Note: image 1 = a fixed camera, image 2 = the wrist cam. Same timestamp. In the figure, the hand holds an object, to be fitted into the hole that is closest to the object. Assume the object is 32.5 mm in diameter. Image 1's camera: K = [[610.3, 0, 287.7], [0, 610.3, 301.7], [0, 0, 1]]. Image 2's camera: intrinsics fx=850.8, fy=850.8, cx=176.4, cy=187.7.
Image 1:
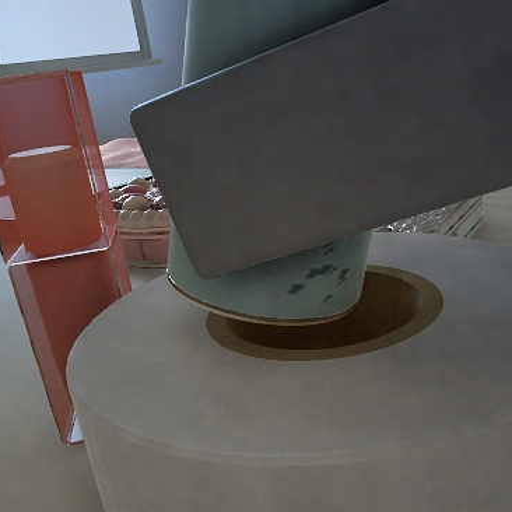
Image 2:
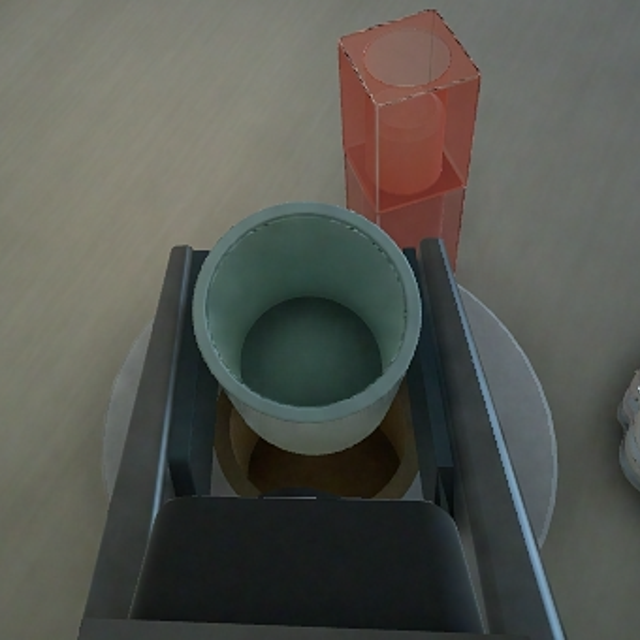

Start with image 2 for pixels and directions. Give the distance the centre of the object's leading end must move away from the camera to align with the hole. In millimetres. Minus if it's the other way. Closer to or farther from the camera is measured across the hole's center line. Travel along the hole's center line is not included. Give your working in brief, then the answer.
Image 2: leading end at (310, 368), hole at (316, 424)
Image 1: leading end at (263, 287), hole at (322, 304)
Let g be the gap along the axis, d the offset away from image 2's camera, and s the offset to the right in image 2
s ≈ 0.3 mm
In image 2 it looks 10.5 mm out along the axis: 0.38 g + 0.92 d = 10.5
In image 1 it looks 4.0 mm out along the axis: 0.92 g + 0.39 s = 4.0
Solving: g = 4.2 mm, d = 9.7 mm
So: -9.7
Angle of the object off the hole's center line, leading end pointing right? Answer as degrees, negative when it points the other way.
0
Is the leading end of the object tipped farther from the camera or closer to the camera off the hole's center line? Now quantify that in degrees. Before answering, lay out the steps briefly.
If it were straight, the object would be seen about 26° from end-on
It's seen about 11° from end-on
Its rear end leans 26 - 11 = 15° closer to the camera, so its leading end points farther from the camera
So: 15° farther
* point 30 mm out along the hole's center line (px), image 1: (302, 123)
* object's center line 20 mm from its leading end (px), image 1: (280, 169)
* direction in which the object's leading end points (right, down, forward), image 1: [-0.15, 0.92, 0.37]
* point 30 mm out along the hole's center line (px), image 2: (306, 351)
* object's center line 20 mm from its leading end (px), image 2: (308, 347)
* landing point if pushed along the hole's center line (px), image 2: (311, 378)
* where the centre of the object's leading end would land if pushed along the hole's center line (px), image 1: (266, 309)
